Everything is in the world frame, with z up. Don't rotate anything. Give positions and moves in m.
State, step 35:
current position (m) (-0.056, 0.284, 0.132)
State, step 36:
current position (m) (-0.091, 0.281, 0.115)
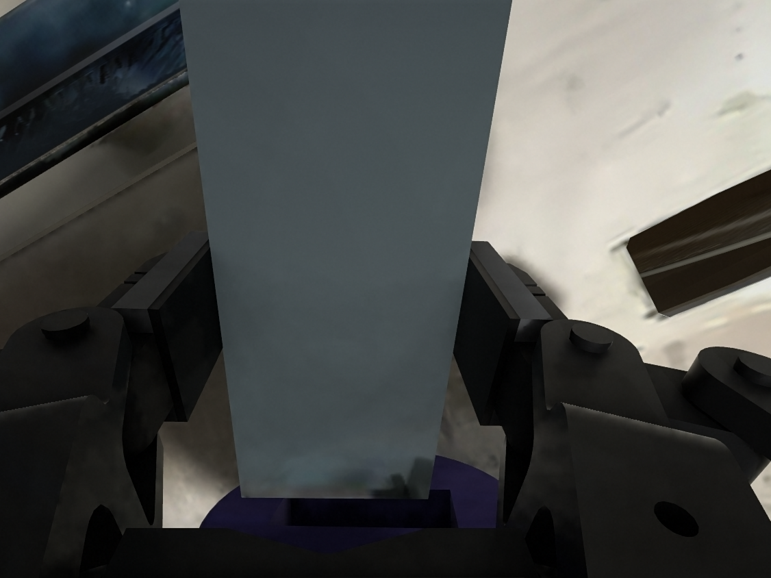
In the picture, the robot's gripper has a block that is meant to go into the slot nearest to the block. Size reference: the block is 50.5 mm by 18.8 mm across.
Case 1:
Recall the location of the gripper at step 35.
(-0.056, 0.284, 0.132)

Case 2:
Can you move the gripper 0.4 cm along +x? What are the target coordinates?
(-0.087, 0.281, 0.115)
